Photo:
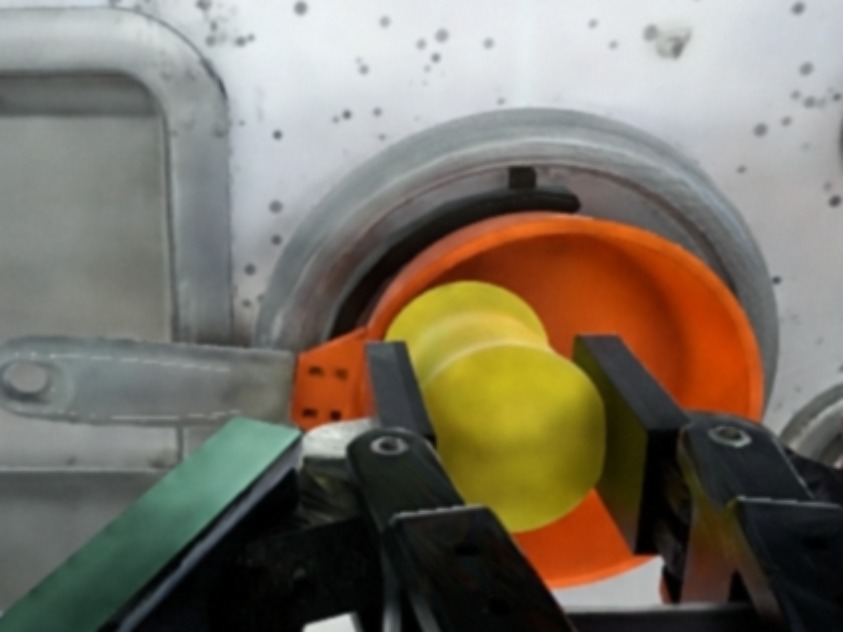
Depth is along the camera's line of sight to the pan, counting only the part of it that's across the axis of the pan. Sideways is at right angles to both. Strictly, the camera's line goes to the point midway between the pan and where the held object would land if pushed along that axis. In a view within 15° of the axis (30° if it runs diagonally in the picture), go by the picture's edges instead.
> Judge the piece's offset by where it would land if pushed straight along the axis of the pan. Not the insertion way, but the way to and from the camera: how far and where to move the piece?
24.1 mm farther from the camera
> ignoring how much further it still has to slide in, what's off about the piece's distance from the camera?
it's too close
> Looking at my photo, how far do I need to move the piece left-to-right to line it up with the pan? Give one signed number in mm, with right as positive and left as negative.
+10.4 mm
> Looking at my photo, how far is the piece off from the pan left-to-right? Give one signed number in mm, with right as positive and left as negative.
-10.4 mm
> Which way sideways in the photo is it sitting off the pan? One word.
left
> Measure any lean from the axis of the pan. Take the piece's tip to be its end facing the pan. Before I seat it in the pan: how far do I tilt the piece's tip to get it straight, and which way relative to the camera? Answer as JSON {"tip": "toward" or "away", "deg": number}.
{"tip": "toward", "deg": 4.5}
